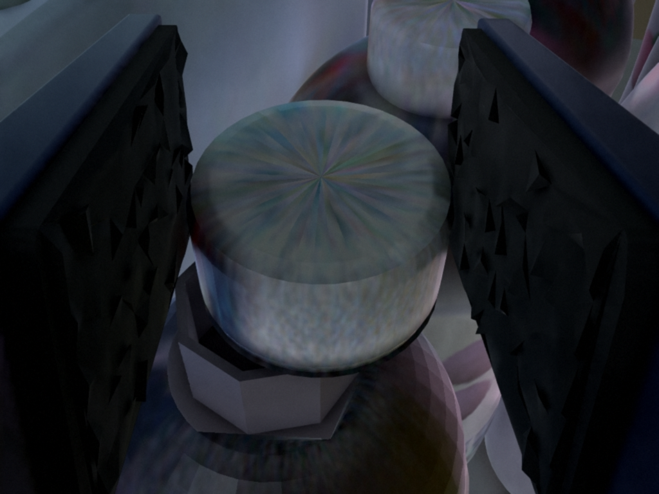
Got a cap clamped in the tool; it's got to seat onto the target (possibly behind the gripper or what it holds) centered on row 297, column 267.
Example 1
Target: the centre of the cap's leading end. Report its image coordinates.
(320, 274)
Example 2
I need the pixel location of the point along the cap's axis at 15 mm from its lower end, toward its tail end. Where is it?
(319, 196)
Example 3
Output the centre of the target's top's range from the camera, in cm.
10.2 cm
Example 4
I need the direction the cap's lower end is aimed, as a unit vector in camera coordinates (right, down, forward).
[0.00, 0.65, 0.76]
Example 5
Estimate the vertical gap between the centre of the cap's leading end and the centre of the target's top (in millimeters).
2.8 mm
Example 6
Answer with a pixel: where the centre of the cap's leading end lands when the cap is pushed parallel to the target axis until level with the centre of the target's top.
(320, 287)
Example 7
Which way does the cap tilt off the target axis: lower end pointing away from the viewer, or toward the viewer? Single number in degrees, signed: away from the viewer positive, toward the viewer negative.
0
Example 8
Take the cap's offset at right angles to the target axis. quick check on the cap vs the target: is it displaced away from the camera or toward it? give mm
away from the camera, 1.3 mm
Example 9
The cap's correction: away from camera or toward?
Toward the camera.
